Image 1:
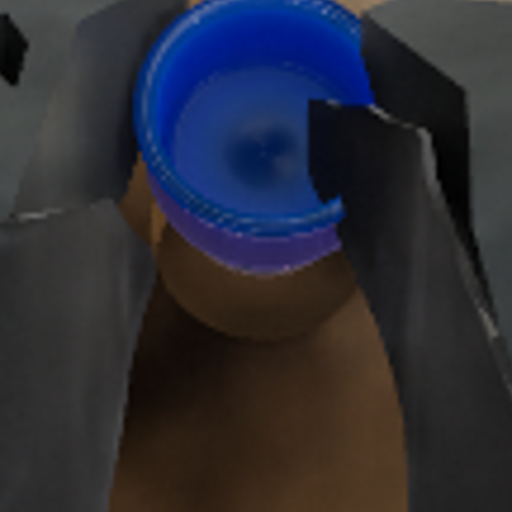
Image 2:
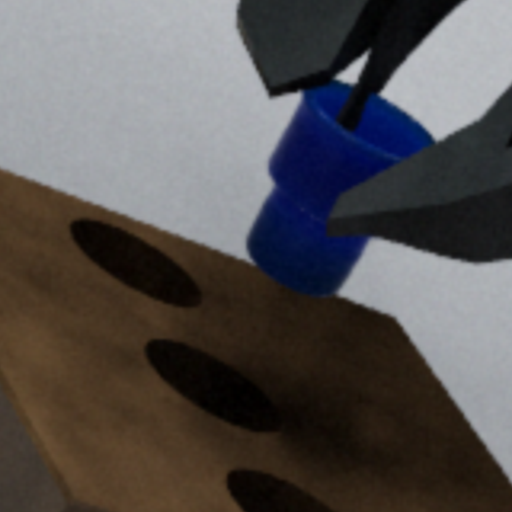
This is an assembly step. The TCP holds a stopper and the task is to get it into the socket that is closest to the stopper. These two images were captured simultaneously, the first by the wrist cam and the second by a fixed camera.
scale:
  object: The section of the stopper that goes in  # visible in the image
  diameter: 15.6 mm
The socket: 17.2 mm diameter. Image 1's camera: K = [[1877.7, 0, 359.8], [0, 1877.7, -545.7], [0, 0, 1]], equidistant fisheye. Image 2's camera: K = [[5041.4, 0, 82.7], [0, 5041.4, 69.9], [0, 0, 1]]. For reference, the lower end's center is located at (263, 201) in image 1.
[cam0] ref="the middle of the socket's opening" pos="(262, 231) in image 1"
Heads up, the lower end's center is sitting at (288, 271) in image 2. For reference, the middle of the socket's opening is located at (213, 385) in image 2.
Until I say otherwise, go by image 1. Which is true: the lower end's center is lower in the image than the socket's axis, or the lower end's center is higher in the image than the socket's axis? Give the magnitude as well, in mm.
Lower, 1.0 mm
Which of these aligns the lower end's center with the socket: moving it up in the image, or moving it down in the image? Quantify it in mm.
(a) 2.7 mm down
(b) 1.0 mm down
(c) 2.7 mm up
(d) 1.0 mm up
d
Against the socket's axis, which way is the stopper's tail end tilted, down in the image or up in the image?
Up
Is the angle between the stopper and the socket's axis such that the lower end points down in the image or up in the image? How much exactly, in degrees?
Down, 4.6°
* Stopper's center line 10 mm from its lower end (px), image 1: (266, 156)
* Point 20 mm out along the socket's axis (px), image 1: (265, 172)
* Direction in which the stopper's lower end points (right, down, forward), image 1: [-0.07, 0.64, 0.76]
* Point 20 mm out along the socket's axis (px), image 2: (306, 235)
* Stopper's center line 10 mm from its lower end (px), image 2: (331, 195)
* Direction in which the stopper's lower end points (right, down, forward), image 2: [-0.44, 0.83, 0.35]
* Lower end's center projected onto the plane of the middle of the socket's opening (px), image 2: (218, 385)
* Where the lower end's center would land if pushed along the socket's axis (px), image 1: (261, 244)
